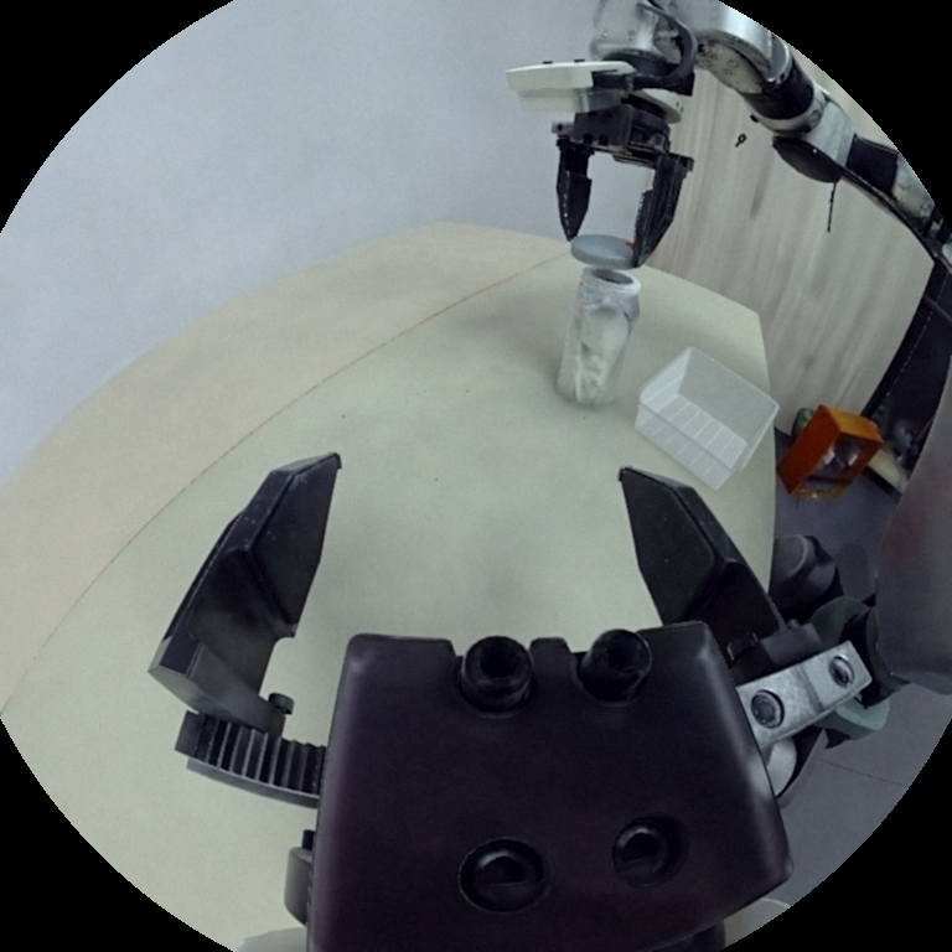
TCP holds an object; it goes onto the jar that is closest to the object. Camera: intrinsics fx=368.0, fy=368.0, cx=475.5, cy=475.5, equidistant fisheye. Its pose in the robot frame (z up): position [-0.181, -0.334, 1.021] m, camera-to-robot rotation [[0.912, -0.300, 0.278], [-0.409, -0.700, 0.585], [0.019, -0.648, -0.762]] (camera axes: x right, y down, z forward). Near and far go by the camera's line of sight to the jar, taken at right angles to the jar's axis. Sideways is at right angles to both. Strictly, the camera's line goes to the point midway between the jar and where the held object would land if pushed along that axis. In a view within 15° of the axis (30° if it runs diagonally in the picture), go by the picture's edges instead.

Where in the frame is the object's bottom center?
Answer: x=606, y=256

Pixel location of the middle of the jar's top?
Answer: x=611, y=275

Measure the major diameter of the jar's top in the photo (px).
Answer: 60 px

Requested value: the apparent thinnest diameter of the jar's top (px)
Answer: 15 px

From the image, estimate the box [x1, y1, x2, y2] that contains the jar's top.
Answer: [582, 265, 640, 286]

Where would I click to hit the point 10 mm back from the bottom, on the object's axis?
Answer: x=607, y=243

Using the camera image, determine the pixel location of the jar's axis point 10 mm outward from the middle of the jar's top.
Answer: x=614, y=263

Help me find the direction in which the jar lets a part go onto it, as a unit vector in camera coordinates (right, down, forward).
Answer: [-0.02, 0.65, 0.76]

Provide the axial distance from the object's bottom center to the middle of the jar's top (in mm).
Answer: 16.2 mm

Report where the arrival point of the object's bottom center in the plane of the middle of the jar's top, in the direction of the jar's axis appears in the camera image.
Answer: x=602, y=276

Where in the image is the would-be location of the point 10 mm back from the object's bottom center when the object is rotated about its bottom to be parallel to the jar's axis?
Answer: x=609, y=243

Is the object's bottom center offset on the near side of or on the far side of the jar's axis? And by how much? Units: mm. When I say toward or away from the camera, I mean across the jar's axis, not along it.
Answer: Can't tell exactly from this view: somewhere between 12.0 mm to the near side and 3.0 mm to the far side. I'd look again from closer, or from another side.

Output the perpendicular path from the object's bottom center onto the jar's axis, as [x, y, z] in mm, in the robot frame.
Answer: [11.1, 2.5, 0.0]

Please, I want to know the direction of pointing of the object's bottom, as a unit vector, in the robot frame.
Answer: [0.15, 0.04, -0.99]

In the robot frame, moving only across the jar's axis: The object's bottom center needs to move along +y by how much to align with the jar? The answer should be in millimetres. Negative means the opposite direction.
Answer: 2.5

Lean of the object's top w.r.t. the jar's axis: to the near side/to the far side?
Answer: Near side

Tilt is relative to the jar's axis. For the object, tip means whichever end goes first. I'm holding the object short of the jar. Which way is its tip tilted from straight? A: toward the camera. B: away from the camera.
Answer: B

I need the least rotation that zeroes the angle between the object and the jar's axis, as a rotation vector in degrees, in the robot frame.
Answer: [-2, 8, 0]
